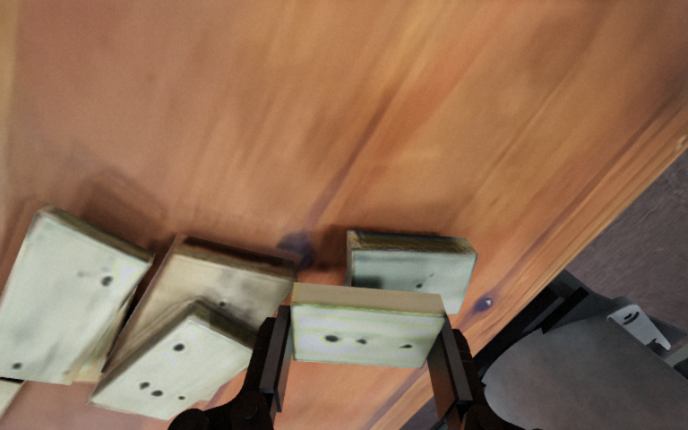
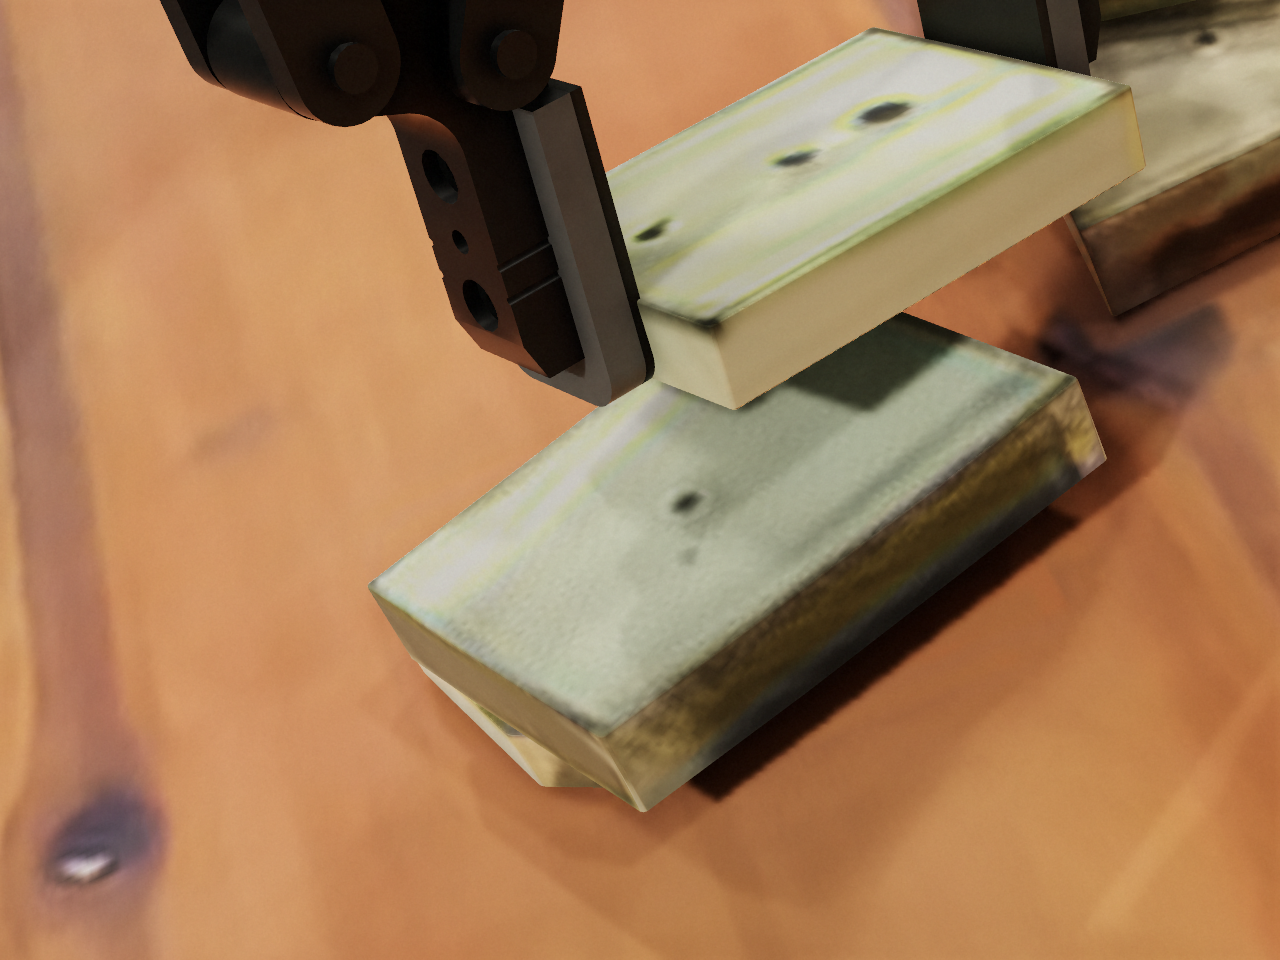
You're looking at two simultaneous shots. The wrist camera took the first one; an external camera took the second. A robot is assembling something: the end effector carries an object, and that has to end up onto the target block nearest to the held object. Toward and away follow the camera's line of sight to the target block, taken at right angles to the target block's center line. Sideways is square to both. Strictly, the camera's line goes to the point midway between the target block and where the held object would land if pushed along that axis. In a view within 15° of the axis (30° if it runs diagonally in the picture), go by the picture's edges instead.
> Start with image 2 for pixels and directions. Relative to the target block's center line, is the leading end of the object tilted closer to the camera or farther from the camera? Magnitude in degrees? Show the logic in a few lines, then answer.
If it were straight, the object would be seen about 52° from end-on
It's seen about 65° from end-on
Its rear end leans 65 - 52 = 13° farther from the camera, so its leading end points closer to the camera
So: 13° closer

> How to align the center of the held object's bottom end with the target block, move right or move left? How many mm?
23.8 mm left

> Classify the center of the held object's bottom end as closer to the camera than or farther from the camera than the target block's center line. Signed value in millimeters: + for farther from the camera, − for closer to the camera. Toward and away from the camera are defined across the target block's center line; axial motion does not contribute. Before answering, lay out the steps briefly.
Image 2: leading end at (822, 242), target block at (711, 483)
Image 1: leading end at (361, 318), target block at (412, 286)
Let g be the gap along the axis, d the offset away from image 2's camera, and s the offset to the right in image 2
s ≈ 23.8 mm
In image 2 it looks 20.4 mm out along the axis: 0.75 g + 0.66 d - 0.03 s = 20.4
In image 1 it looks -29.0 mm across the axis (right is positive): -0.85 d - 0.52 s = -29.0
Solving: g = 10.9 mm, d = 19.6 mm
So: 19.6

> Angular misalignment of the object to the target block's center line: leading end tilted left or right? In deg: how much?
8° left

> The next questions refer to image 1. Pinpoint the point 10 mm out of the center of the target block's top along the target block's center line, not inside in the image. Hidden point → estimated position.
(420, 300)

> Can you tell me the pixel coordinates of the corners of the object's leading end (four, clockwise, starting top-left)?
(291, 281), (442, 292), (417, 348), (295, 340)

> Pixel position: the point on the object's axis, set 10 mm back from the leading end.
(361, 338)

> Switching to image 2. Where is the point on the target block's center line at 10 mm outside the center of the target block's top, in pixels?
(683, 425)

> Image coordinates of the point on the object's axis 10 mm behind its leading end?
(804, 168)

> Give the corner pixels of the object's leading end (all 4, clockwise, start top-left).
(501, 318), (891, 100), (1152, 164), (737, 416)

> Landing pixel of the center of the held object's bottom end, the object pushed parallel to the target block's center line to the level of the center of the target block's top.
(849, 308)

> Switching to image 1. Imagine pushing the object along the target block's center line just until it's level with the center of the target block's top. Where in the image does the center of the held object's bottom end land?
(356, 300)
